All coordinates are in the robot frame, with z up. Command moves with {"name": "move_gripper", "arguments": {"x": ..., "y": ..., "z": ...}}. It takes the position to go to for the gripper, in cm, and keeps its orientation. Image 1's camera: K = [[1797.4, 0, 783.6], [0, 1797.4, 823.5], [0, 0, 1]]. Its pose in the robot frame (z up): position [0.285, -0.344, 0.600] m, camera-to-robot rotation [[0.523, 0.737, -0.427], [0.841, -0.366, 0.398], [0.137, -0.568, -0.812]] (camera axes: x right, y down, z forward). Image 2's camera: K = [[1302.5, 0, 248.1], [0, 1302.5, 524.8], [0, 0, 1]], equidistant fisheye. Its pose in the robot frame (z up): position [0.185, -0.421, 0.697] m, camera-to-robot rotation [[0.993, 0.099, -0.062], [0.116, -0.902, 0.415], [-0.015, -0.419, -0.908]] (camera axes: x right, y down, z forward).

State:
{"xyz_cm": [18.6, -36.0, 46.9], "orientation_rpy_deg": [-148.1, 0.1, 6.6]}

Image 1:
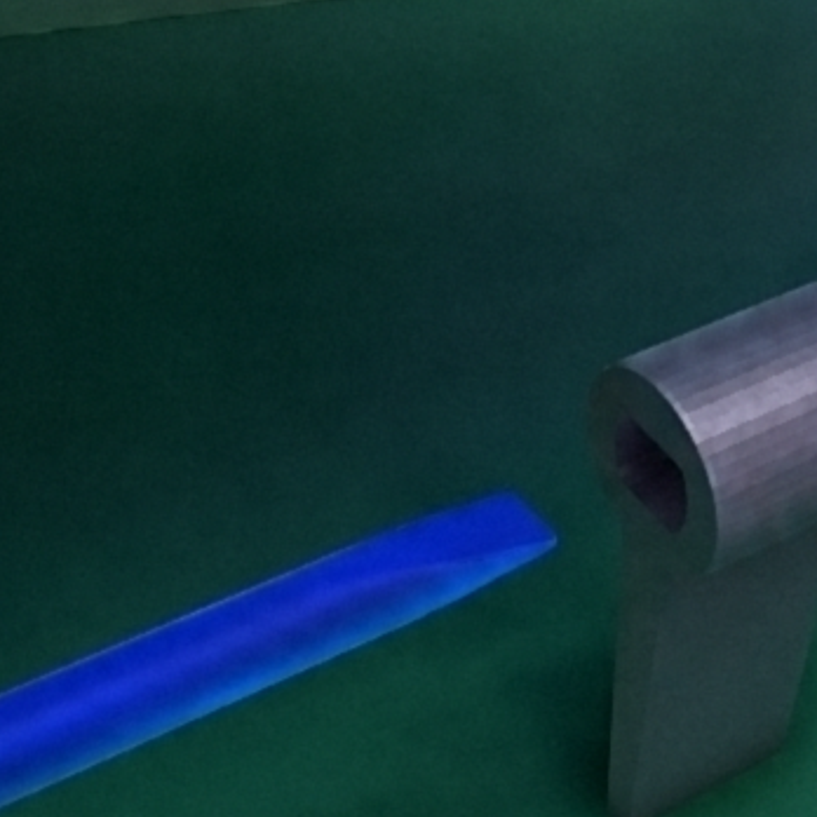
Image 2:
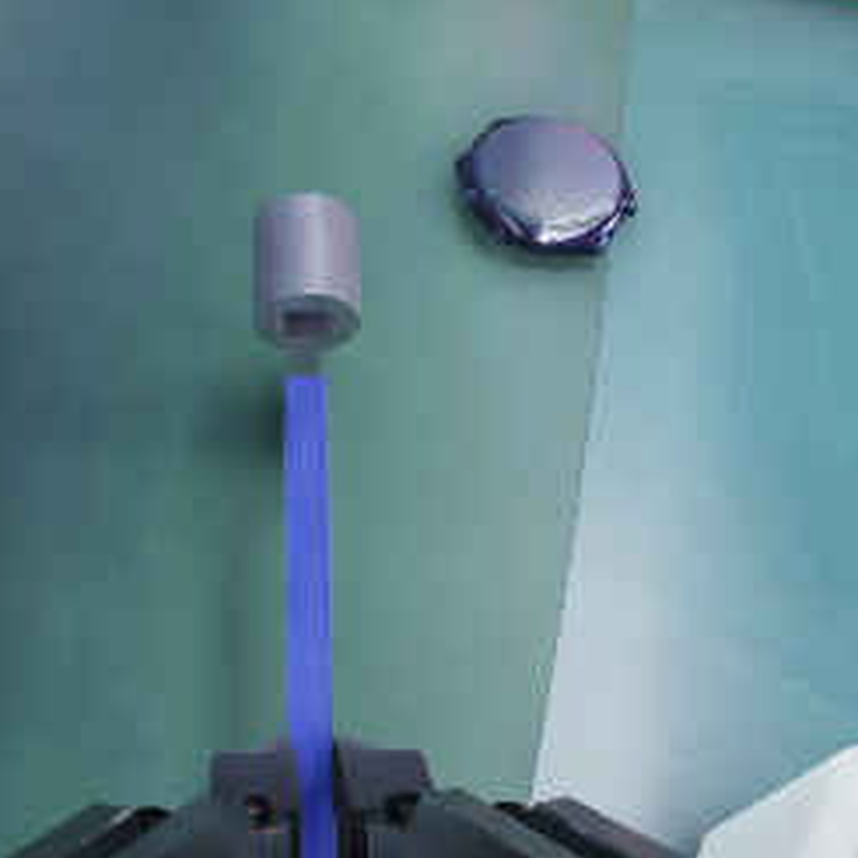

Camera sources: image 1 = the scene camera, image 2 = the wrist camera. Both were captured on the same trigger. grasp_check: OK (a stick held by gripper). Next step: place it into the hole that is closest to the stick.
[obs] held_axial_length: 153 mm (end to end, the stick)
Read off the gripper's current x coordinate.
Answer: 18.6
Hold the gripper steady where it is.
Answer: {"name": "move_gripper", "arguments": {"x": 18.6, "y": -36.0, "z": 46.9}}
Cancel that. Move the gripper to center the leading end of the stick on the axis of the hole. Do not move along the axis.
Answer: {"name": "move_gripper", "arguments": {"x": 18.7, "y": -36.0, "z": 46.9}}
